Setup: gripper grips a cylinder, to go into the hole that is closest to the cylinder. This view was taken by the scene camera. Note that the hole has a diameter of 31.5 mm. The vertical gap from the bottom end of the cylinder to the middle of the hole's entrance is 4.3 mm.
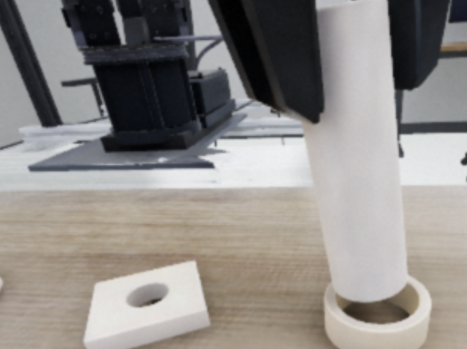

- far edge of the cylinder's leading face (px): (370, 260)

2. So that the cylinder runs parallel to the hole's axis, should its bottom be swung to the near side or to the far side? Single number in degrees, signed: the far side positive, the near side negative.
0.9
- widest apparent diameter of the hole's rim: 86 px
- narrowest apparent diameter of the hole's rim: 51 px
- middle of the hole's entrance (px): (376, 294)

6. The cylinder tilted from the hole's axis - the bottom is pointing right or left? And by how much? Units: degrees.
right, 8.1°

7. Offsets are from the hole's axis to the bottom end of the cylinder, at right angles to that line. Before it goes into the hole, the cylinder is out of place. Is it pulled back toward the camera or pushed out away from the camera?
Pushed out
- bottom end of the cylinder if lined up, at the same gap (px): (377, 285)
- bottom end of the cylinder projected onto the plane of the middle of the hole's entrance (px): (369, 288)
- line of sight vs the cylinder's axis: 56.6°
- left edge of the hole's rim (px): (334, 292)
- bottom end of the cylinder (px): (369, 279)
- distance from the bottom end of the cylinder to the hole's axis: 5 mm
